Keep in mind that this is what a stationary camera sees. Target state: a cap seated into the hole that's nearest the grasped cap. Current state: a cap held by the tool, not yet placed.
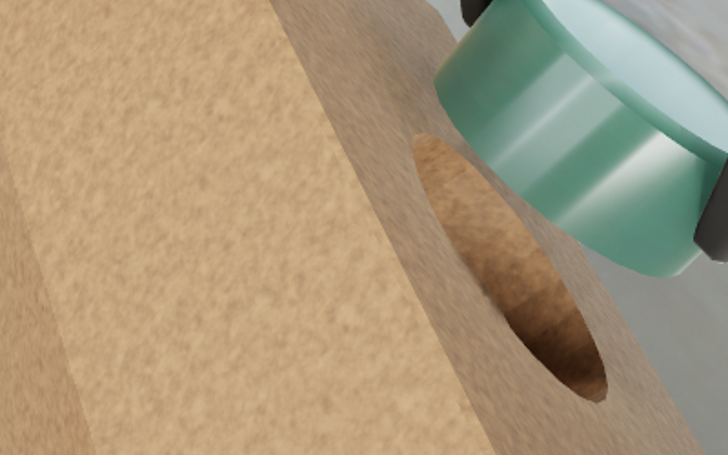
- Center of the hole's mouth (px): (511, 262)
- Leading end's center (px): (558, 165)
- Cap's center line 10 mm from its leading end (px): (634, 82)
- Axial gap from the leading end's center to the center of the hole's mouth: 8.9 mm
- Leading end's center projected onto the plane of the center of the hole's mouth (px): (477, 219)

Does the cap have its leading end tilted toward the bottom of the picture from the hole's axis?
Yes

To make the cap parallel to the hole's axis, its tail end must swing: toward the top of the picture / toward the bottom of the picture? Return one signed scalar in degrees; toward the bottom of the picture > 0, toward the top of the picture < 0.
13

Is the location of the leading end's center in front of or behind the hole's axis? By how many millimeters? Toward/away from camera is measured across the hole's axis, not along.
In front, 1.2 mm

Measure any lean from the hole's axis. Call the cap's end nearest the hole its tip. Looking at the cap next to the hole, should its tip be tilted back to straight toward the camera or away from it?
Its tip should be tilted back toward the camera.

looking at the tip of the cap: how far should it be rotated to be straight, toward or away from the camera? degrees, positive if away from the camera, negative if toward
-8°

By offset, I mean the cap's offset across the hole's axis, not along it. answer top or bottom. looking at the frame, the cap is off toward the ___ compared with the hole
top
